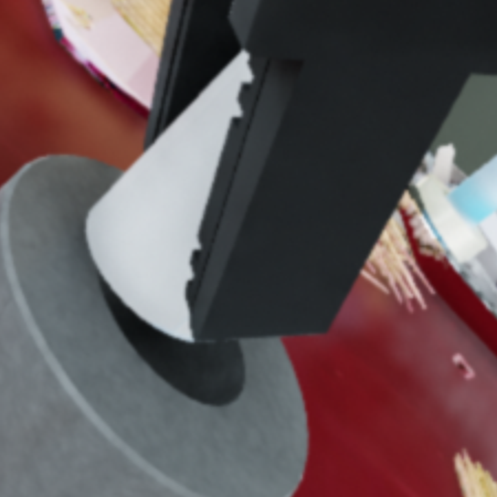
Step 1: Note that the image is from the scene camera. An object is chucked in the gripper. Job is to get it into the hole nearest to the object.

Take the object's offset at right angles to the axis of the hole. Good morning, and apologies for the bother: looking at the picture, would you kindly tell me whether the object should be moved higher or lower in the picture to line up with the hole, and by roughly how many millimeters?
Lower, by 5.7 mm
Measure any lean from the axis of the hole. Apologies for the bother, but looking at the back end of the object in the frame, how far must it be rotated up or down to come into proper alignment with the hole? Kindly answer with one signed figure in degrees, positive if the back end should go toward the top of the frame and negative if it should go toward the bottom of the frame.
-4.5°
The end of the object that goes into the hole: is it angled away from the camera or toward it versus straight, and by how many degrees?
Away from the camera, 4.6°
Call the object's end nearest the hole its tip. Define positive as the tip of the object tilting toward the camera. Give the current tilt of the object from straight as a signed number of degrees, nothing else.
-4.6
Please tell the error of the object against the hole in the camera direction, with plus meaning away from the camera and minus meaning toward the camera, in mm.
+1.6 mm
